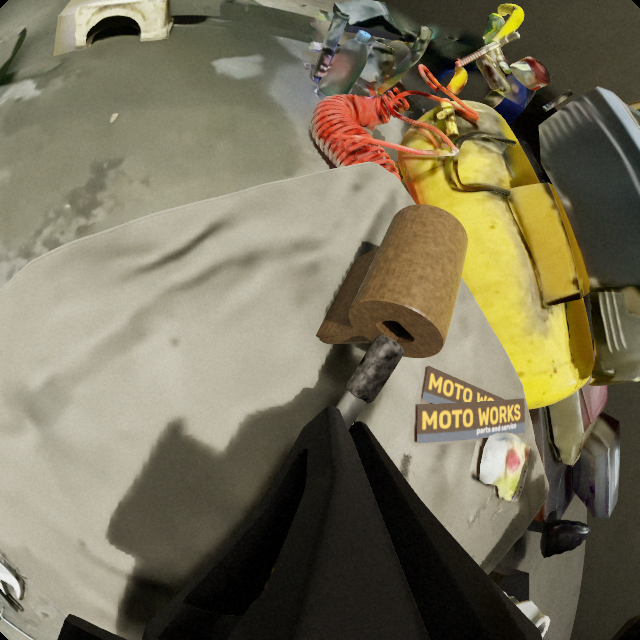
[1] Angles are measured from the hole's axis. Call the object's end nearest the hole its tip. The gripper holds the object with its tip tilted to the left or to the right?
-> The tip is tilted to the right.
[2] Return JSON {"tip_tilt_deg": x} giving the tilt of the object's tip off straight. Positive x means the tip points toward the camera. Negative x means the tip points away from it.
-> {"tip_tilt_deg": 20}
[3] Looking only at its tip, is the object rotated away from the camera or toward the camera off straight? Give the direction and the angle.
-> Toward the camera, 20°
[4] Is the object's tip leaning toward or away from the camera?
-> It's leaning toward the camera.
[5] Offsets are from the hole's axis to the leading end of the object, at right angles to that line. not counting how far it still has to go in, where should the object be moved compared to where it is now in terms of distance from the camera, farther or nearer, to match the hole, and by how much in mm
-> farther, 5.3 mm
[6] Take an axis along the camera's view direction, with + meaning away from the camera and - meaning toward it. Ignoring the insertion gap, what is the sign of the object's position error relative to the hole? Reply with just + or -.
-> -
